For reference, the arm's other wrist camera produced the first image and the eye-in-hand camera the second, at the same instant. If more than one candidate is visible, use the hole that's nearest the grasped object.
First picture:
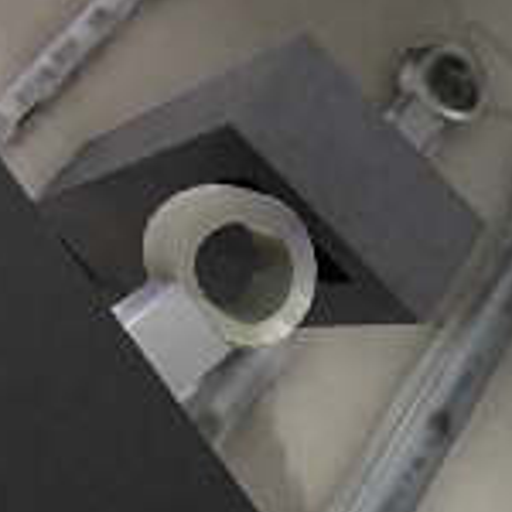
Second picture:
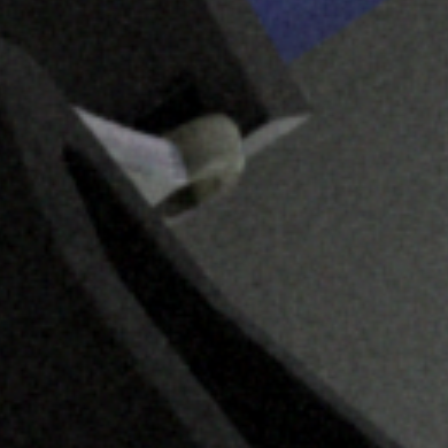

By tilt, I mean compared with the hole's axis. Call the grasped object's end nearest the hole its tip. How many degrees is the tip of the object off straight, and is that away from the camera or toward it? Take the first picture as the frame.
6°, toward the camera
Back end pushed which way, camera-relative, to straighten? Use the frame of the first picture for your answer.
Toward the camera.
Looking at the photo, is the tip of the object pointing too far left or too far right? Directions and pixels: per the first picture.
It's pointing too far right.
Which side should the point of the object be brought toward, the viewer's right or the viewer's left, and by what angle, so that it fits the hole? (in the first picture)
The viewer's left, 13°
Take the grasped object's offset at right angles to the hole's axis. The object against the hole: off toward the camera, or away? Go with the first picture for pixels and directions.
toward the camera
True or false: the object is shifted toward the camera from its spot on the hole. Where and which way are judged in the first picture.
True
